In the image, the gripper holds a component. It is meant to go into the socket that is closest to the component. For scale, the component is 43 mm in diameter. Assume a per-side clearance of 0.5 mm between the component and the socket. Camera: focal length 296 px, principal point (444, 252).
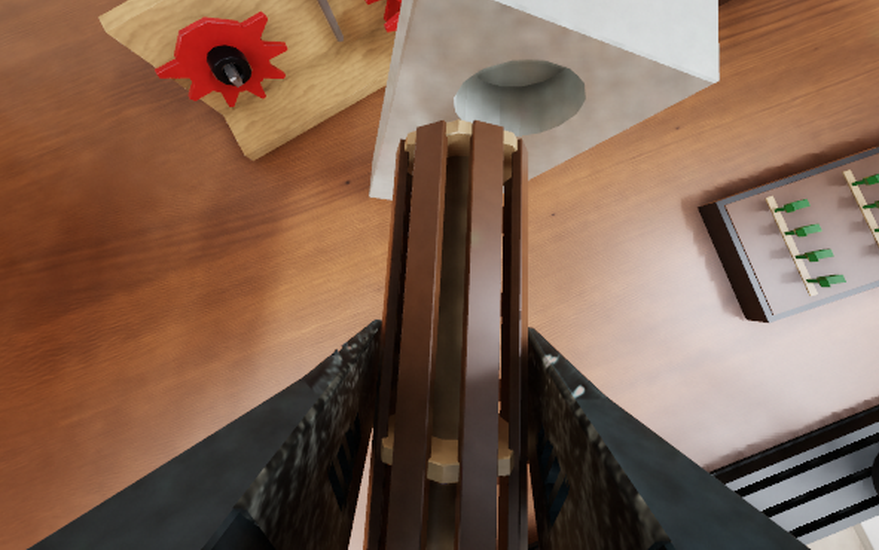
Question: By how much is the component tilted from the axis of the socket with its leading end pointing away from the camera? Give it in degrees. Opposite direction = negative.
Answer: 5
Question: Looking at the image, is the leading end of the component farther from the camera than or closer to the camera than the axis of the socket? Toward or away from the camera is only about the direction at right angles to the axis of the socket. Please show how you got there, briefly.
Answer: Leading end at (461, 158), socket at (516, 106)
Gap along the axis ≈ 21.6 mm
Pushed straight in, it lands at (465, 97)
Its miss has a component of 8.4 px closer to the camera
Scale that way ≈ 1.71 px/mm
Offset = 8.4 / 1.71 = 4.9 mm
=> closer
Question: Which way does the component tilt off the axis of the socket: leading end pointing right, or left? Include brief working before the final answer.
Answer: Leading end at (461, 158)
50 mm back along its center line: (454, 307)
If it were straight, that would be at (451, 306)
The difference has a component of 4.6 px right
At about 3.13 px/mm, that's 4.6 / 3.13 = 1.5 mm
Its rear end leans asin(1.5 / 50) = 2° that way, so its leading end points left
=> left
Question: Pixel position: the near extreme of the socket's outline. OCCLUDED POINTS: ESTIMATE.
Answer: (526, 59)
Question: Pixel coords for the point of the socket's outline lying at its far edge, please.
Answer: (510, 136)
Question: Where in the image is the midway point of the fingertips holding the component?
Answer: (453, 337)
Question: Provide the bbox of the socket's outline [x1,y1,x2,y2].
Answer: [454, 60, 585, 136]
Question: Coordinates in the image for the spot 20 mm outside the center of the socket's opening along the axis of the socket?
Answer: (513, 160)
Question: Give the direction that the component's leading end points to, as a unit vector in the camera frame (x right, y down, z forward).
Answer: [0.05, -0.98, 0.17]
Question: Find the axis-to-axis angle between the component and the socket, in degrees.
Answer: 5 degrees
